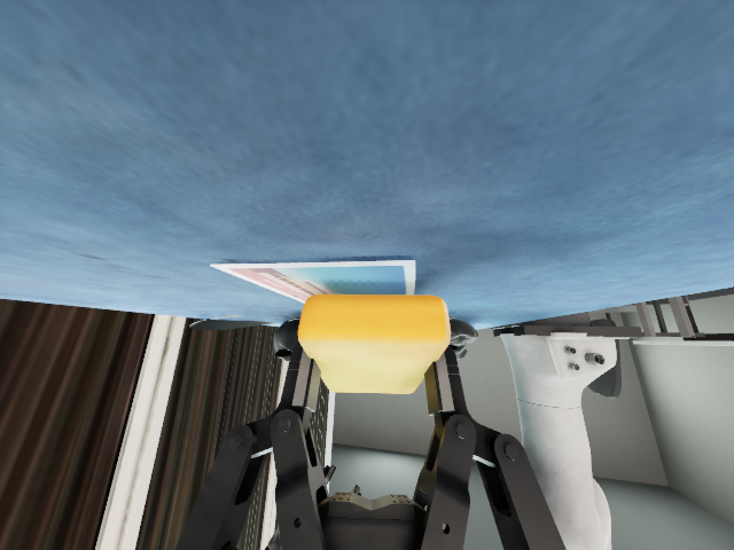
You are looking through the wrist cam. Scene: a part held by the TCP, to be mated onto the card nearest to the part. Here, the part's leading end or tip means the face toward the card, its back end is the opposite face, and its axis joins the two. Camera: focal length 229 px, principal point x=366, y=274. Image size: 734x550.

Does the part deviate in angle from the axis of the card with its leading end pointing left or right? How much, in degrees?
Right, 1°

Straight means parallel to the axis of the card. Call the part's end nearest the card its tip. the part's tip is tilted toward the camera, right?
no

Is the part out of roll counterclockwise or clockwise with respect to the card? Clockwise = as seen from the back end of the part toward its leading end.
Clockwise

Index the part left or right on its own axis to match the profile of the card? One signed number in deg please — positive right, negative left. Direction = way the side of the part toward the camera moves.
-7
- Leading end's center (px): x=372, y=334
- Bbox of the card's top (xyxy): [213, 261, 416, 307]
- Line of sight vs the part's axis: 67°
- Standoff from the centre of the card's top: 26.6 mm
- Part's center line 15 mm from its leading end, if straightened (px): x=372, y=357
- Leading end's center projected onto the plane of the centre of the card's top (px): x=373, y=295
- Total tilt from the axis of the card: 22°
